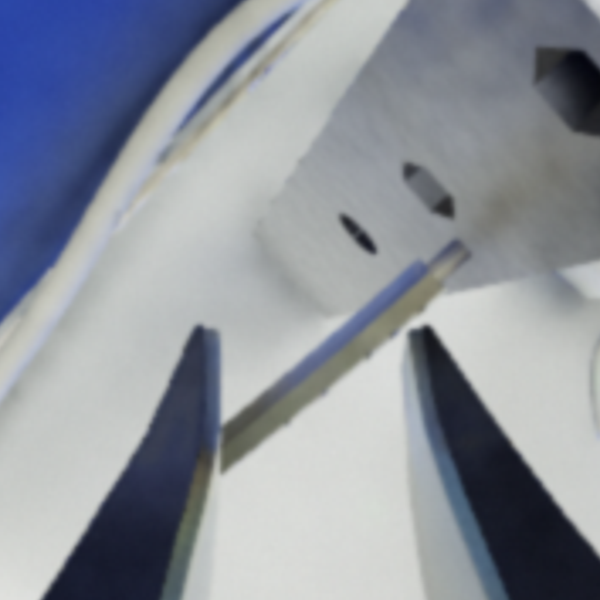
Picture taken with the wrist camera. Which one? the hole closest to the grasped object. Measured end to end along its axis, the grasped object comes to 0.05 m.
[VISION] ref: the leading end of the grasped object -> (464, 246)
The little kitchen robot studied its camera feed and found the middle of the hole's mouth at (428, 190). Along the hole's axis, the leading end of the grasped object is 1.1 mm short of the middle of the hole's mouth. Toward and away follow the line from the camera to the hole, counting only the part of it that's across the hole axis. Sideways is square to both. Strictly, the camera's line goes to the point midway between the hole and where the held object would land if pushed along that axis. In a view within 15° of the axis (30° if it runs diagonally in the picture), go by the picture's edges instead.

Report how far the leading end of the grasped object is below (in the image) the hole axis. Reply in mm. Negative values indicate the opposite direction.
7.8
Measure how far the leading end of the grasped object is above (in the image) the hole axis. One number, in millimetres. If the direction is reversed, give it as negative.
-7.8
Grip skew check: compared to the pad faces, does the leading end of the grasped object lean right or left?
Right
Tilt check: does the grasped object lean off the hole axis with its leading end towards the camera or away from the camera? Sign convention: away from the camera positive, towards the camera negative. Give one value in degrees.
-18.0
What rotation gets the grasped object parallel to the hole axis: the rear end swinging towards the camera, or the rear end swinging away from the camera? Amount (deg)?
Towards, 18.0°
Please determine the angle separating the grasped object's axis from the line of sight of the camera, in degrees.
88.5°
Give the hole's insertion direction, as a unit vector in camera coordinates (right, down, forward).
[0.72, -0.61, 0.32]
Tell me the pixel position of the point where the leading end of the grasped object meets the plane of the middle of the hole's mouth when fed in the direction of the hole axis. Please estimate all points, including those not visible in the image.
(470, 240)
